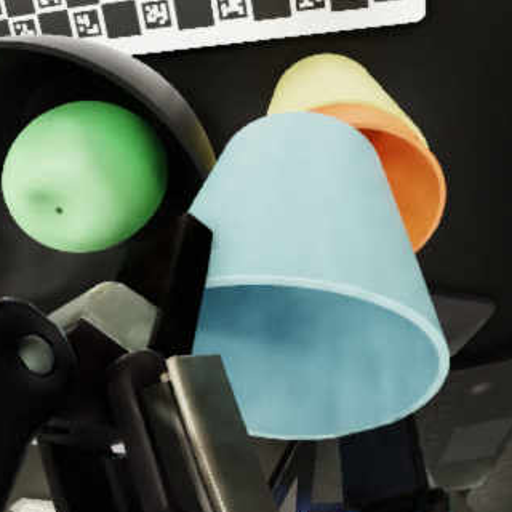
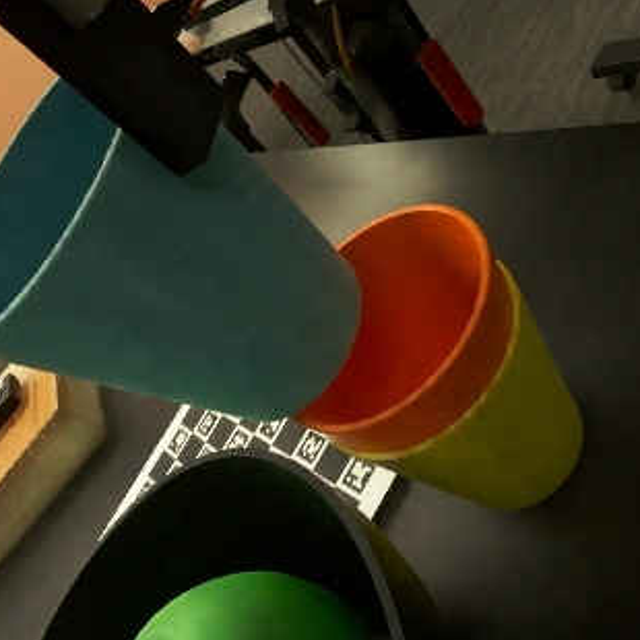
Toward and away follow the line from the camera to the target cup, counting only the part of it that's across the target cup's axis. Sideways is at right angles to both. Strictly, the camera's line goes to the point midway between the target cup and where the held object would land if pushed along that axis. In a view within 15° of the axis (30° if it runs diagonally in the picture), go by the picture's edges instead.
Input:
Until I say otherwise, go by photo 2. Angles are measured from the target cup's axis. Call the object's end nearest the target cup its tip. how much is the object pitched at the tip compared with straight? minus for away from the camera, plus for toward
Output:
-4°
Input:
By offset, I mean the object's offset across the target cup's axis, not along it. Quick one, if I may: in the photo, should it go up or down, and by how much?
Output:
Up, 21 mm
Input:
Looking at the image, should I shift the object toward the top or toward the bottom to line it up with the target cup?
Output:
Shift it toward the top of the image.
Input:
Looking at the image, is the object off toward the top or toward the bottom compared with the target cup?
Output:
It's off toward the bottom of the image.
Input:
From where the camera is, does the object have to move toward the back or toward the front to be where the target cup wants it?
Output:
front
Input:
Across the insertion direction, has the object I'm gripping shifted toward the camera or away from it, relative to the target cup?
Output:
It has shifted away from the camera.
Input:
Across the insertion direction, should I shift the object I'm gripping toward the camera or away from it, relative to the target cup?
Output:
I should shift it toward the camera.
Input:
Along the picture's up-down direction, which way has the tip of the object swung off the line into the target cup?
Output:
Upward
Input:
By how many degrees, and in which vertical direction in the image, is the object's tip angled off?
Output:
5° up
